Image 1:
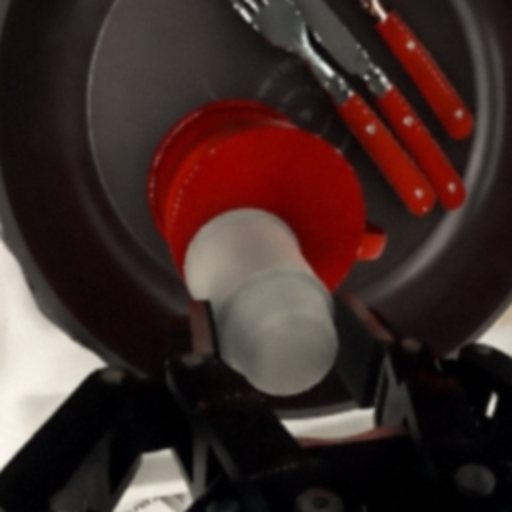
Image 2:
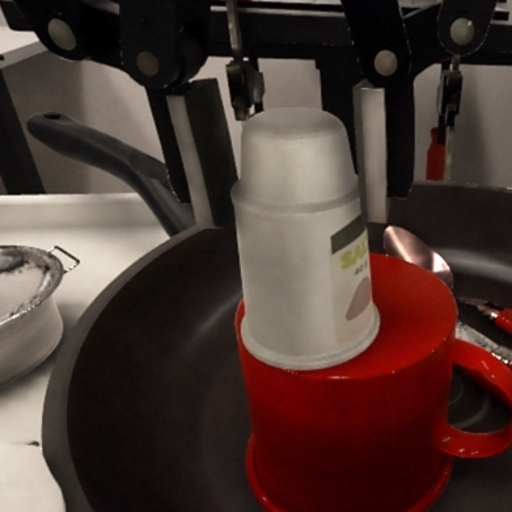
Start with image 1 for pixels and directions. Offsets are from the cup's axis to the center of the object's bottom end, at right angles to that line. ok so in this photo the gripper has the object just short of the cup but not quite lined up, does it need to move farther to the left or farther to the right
farther to the right
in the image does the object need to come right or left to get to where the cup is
right
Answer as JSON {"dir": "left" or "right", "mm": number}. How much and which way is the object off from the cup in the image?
{"dir": "left", "mm": 11.4}
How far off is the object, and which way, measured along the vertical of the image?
14.1 mm toward the bottom
